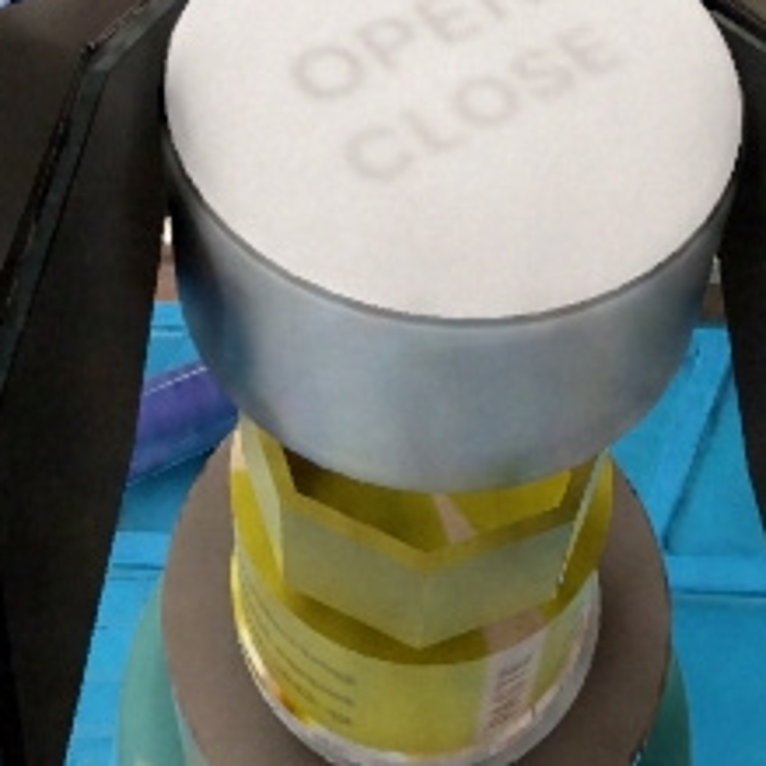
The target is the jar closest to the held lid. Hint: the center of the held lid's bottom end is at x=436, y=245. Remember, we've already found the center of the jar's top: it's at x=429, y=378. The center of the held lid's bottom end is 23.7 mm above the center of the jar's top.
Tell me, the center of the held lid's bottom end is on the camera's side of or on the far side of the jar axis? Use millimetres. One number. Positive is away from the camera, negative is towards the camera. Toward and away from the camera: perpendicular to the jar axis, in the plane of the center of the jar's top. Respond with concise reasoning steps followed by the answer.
Leading end at x=436, y=245, jar at x=429, y=378
Gap along the axis ≈ 23.7 mm
Pushed straight on, it lands at x=420, y=420
Its miss has a component of 43.4 px towards the camera
Scale that way ≈ 11.83 px/mm
Offset = 43.4 / 11.83 = 3.7 mm
=> -3.7

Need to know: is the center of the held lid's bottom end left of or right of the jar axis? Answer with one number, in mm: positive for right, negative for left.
-0.3

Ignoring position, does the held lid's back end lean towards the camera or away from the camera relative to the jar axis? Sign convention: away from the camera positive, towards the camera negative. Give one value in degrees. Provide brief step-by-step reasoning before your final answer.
Leading end at x=436, y=245
10 mm back along its center line: x=445, y=147
If it were straight, that would be at x=445, y=152
The difference has a component of 4.7 px away from the camera
At about 12.97 px/mm, that's 4.7 / 12.97 = 0.4 mm
Its back end leans asin(0.4 / 10) = 2° that way, so its leading end points towards the camera
=> 2

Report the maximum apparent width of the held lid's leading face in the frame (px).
526 px

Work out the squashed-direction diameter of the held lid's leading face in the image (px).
435 px
